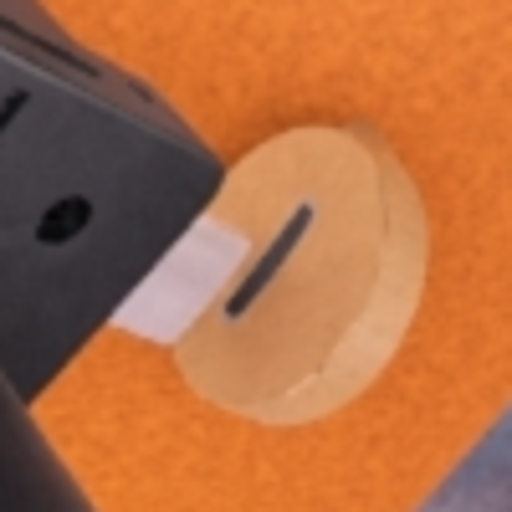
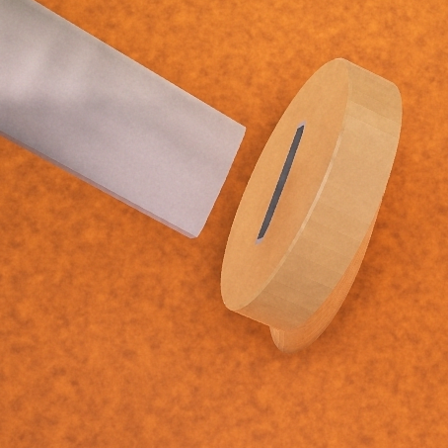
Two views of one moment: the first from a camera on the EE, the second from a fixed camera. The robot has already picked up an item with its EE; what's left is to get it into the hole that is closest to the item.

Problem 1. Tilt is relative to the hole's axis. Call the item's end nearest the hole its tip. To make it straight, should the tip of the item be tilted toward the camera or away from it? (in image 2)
The tip should be tilted 7° toward the camera.
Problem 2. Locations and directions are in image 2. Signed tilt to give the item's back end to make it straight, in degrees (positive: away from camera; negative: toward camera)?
+7°
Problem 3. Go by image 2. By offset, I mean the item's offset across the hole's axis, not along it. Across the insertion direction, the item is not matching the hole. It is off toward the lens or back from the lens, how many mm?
Toward the lens, 10.0 mm.
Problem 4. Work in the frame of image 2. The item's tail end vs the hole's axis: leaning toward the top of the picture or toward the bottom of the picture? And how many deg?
6° up
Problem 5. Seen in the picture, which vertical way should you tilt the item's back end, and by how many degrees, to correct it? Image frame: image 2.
Down, 6°
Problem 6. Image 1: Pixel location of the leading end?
[207, 292]
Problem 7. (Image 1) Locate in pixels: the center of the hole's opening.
[269, 263]
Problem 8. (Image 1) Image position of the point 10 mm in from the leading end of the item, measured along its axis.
[176, 277]
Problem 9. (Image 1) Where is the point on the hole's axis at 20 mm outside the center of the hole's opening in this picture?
[201, 231]
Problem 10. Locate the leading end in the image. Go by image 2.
[220, 182]
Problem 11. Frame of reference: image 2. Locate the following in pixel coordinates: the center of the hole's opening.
[282, 181]
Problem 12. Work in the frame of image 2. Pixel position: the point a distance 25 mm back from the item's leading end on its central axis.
[127, 127]
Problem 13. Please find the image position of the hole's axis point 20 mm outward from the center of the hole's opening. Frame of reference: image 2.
[206, 146]
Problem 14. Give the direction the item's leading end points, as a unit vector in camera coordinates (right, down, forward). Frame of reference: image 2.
[0.77, 0.49, 0.41]
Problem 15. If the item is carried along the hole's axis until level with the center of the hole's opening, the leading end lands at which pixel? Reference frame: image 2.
[281, 209]
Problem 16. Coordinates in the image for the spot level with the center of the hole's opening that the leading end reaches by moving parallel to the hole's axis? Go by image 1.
[260, 315]
